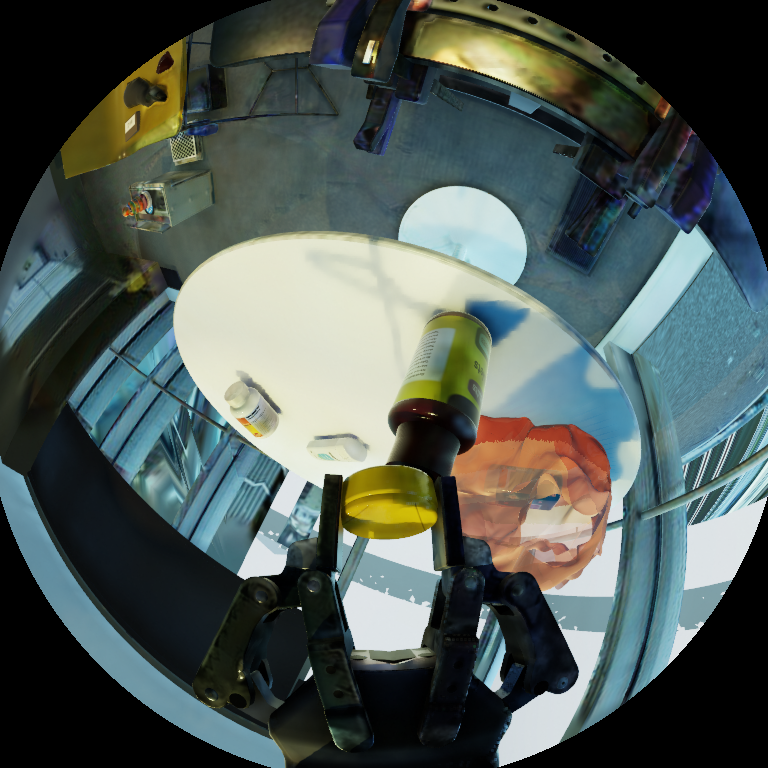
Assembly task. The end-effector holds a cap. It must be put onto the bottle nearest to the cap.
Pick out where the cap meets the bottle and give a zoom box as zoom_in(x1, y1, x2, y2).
zoom_in(290, 370, 470, 550)
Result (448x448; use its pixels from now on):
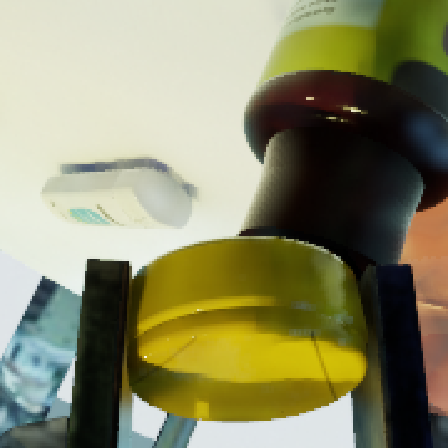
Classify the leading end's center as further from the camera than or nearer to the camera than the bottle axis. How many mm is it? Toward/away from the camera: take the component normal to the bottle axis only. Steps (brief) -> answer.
Leading end at (242, 301), bottle at (313, 265)
Gap along the axis ≈ 15.3 mm
Pushed straight on, it lands at (271, 225)
Its miss has a component of 24.1 px nearer to the camera
Scale that way ≈ 1.72 px/mm
Offset = 24.1 / 1.72 = 14.0 mm
So: Nearer, 14.0 mm
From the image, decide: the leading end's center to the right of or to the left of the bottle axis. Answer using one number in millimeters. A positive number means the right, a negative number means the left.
-10.1
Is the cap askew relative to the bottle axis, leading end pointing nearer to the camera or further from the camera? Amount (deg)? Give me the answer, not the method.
Further, 17°
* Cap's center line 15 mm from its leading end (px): (246, 378)
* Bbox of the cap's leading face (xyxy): [127, 236, 356, 350]
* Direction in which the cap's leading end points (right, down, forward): [-0.03, -0.62, 0.79]
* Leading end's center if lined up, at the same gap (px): (289, 335)
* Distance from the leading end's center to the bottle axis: 17.3 mm
